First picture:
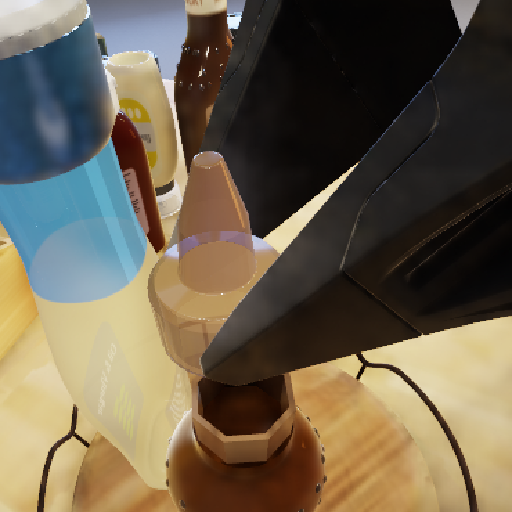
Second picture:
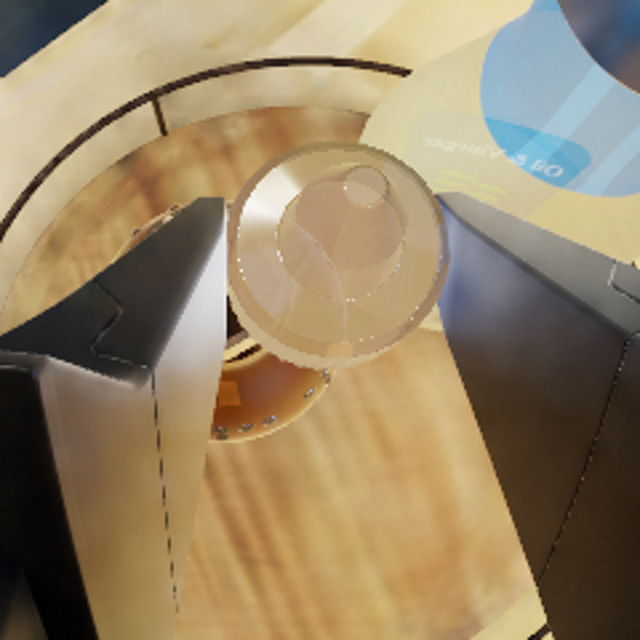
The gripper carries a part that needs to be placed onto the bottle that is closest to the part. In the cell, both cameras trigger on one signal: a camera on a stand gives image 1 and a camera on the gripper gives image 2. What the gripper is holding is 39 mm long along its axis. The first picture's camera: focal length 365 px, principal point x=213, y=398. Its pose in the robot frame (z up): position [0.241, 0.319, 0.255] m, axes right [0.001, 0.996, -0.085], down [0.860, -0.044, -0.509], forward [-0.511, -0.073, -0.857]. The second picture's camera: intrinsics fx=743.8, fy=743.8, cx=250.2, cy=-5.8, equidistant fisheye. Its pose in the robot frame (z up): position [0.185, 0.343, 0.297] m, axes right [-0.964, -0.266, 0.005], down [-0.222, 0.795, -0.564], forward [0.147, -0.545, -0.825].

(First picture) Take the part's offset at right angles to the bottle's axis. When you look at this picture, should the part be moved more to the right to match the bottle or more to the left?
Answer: right

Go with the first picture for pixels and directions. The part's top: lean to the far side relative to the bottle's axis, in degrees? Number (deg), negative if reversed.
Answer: 0

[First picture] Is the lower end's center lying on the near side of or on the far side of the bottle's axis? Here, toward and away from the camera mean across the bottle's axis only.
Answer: far side

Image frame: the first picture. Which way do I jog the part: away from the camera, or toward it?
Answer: toward

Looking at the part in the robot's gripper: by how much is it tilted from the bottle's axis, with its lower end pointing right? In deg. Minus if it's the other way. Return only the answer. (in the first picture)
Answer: 0
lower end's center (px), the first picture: x=222, y=328
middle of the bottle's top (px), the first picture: x=242, y=394
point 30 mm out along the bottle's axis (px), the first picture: x=238, y=296
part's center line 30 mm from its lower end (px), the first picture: x=212, y=212
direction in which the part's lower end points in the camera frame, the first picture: [0.08, 0.51, 0.85]
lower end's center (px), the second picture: x=326, y=270
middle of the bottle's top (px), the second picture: x=211, y=273
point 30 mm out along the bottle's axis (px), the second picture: x=200, y=216
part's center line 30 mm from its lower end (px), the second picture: x=354, y=211
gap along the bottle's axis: 3.9 mm
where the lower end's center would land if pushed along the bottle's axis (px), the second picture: x=324, y=276
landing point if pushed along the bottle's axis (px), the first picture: x=223, y=338
